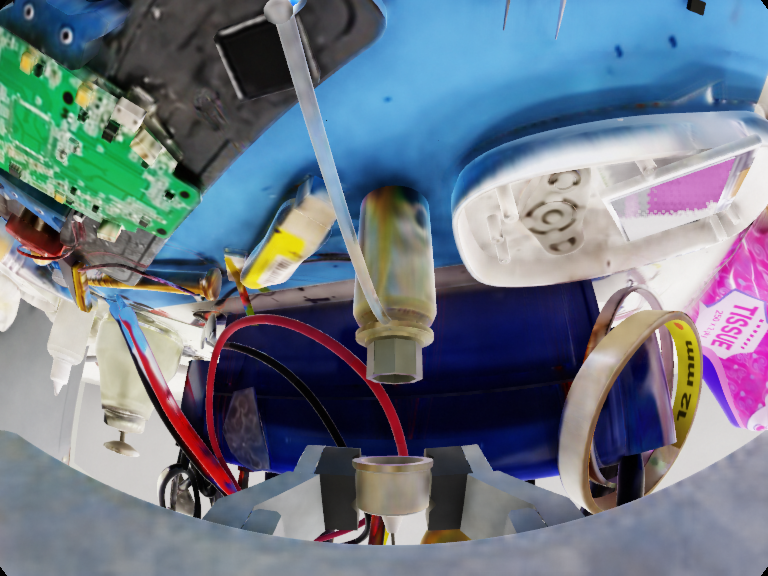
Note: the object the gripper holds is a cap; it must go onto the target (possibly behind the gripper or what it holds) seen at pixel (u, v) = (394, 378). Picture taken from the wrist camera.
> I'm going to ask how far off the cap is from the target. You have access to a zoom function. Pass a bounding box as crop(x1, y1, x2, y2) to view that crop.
crop(270, 336, 510, 576)
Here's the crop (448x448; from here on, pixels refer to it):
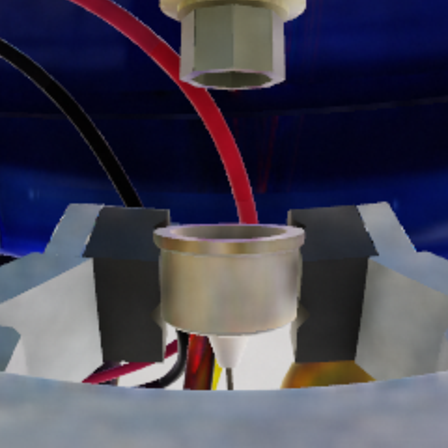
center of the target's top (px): x=232, y=80
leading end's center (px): x=229, y=231
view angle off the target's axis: 78°
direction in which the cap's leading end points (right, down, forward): [0.00, -0.92, 0.39]
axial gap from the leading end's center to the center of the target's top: 20.1 mm
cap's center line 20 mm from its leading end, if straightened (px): x=226, y=374
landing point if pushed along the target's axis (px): x=230, y=85

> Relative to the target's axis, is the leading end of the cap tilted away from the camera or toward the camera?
toward

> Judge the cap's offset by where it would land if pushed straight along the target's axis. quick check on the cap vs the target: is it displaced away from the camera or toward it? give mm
away from the camera, 3.8 mm

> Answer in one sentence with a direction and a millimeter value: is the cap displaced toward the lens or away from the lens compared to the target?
It is displaced 3.8 mm away from the lens.
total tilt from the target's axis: 5°
